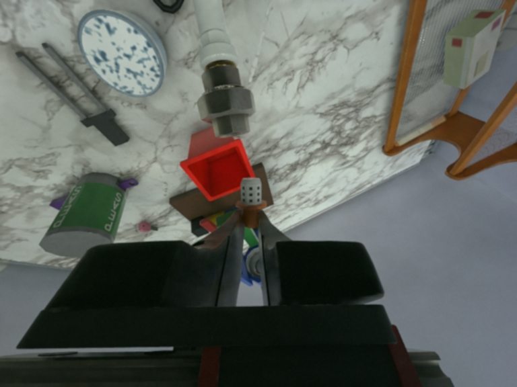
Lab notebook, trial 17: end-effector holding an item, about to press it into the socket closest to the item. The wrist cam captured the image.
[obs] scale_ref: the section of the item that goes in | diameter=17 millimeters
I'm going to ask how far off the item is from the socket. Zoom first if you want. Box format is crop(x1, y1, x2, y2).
crop(180, 100, 330, 250)
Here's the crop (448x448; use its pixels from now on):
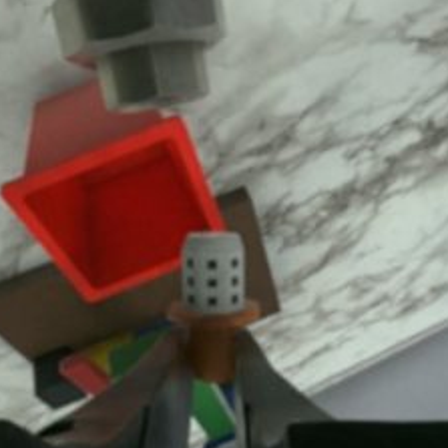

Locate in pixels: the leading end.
(213, 235)

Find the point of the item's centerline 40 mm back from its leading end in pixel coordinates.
(214, 369)

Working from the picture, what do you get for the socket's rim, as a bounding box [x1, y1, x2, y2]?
[124, 97, 195, 111]

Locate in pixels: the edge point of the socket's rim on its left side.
(124, 111)

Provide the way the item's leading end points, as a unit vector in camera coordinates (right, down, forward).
[0.00, -0.98, -0.20]

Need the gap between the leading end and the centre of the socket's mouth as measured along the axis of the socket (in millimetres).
36.4 mm

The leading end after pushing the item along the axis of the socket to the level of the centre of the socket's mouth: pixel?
(187, 98)

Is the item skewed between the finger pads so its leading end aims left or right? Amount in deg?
Right, 1°

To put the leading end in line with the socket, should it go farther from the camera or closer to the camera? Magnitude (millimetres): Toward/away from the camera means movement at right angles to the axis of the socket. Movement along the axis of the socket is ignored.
Can't tell exactly from this view: probably between 2.0 mm closer and 25.0 mm farther. I'd look again from closer, or from another side.

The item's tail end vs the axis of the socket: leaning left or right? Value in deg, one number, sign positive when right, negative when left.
-10

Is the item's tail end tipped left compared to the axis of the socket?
Yes
